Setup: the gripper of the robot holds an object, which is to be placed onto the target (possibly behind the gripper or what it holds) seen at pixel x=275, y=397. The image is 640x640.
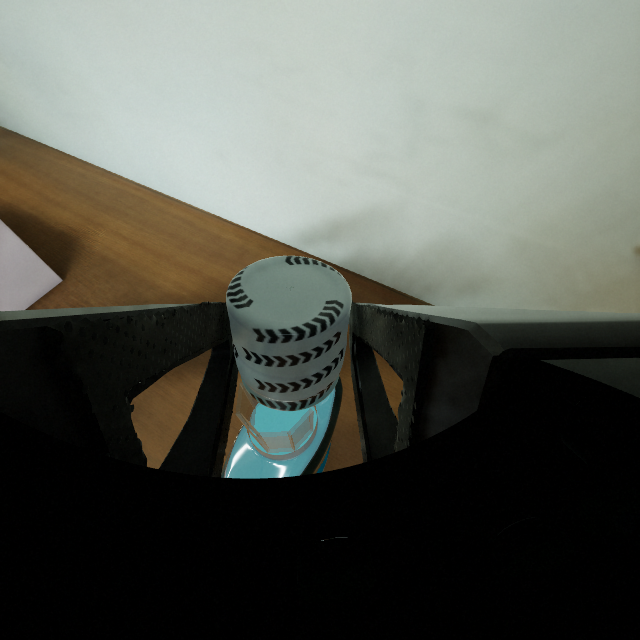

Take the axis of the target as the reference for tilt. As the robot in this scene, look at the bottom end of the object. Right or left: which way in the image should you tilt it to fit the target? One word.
right

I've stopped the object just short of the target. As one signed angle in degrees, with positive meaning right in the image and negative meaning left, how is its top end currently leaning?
5°

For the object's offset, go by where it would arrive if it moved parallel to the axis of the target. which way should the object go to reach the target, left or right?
left

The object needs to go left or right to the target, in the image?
Left

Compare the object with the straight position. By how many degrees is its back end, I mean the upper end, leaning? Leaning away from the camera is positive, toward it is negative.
+8°

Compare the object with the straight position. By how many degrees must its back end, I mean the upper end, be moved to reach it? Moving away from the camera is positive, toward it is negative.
-8°

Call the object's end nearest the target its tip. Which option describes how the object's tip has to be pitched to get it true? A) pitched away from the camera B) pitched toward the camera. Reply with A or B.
A

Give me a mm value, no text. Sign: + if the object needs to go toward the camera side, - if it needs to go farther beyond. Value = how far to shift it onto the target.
6.9
